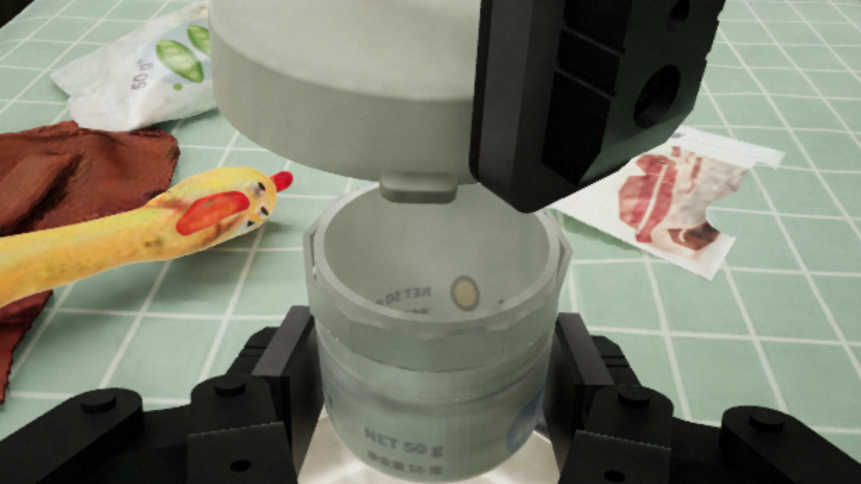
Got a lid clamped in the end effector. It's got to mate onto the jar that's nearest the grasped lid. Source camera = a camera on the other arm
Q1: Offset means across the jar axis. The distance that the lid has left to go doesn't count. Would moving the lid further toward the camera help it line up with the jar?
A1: No

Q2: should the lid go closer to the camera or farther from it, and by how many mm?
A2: farther from the camera, 11.4 mm

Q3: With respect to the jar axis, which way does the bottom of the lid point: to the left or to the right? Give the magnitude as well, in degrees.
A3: Left, 5°

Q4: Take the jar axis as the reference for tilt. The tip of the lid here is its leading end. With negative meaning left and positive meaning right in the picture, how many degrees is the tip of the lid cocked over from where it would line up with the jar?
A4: -5°

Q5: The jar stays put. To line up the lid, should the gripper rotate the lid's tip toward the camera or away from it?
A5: Rotate the tip 2° away from the camera.

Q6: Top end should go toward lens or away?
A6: toward
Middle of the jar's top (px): [437, 236]
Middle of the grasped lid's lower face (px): [402, 97]
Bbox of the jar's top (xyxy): [312, 171, 560, 322]
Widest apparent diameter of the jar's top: 248 px
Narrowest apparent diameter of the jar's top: 150 px
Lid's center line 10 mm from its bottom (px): [408, 29]
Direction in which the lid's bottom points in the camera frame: [-0.11, 0.80, 0.59]

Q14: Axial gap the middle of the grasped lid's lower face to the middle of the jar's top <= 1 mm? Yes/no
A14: No
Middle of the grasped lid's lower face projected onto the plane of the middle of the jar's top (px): [404, 276]
